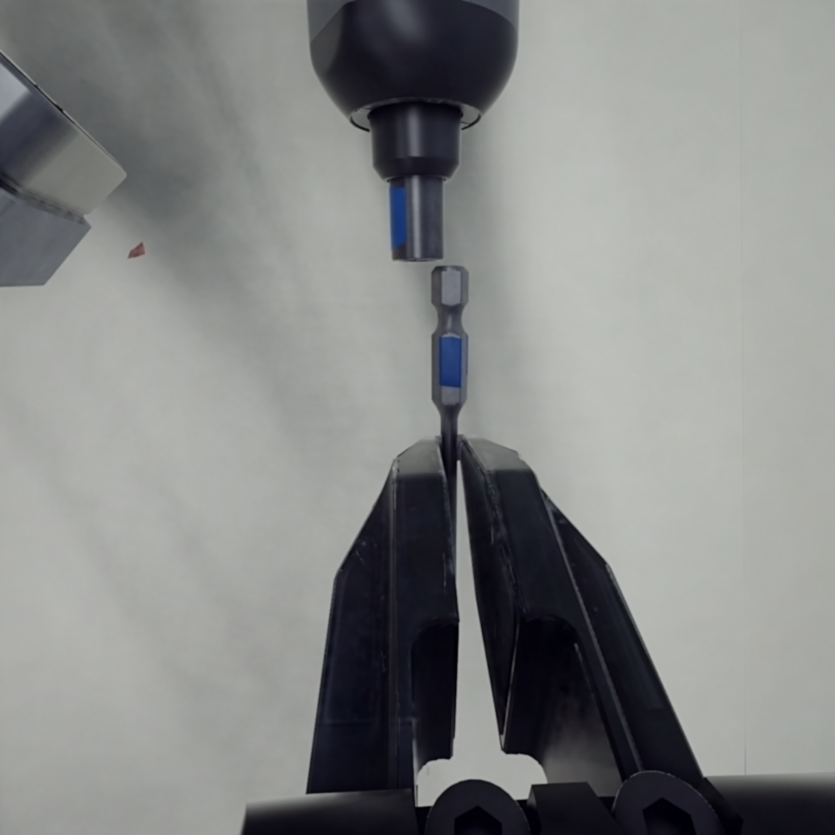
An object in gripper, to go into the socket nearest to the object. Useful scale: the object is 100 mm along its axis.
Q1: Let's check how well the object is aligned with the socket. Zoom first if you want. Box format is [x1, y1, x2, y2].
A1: [360, 180, 540, 360]
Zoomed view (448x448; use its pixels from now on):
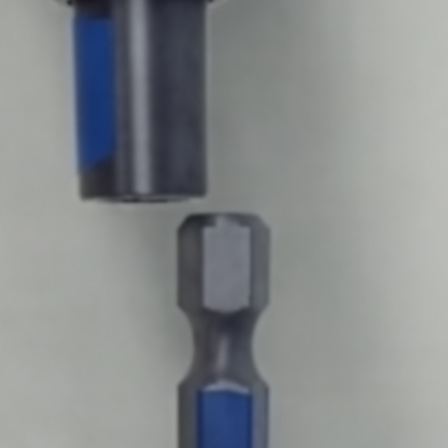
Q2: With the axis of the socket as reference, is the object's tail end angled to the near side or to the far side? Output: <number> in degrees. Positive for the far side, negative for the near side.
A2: -1
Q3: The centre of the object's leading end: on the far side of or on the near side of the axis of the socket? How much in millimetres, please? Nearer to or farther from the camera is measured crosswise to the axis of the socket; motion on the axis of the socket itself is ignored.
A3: Can't tell exactly from this view: probably between 13.0 mm to the near side and 1.0 mm to the far side. A closer look or another angle would help.
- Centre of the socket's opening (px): (143, 201)
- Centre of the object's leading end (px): (223, 213)
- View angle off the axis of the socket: 89 deg
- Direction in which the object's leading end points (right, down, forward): [-0.01, -0.97, -0.24]
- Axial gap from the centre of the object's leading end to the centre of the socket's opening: 1.1 mm
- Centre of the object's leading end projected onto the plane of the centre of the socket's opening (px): (223, 198)
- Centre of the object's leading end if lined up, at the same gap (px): (144, 216)
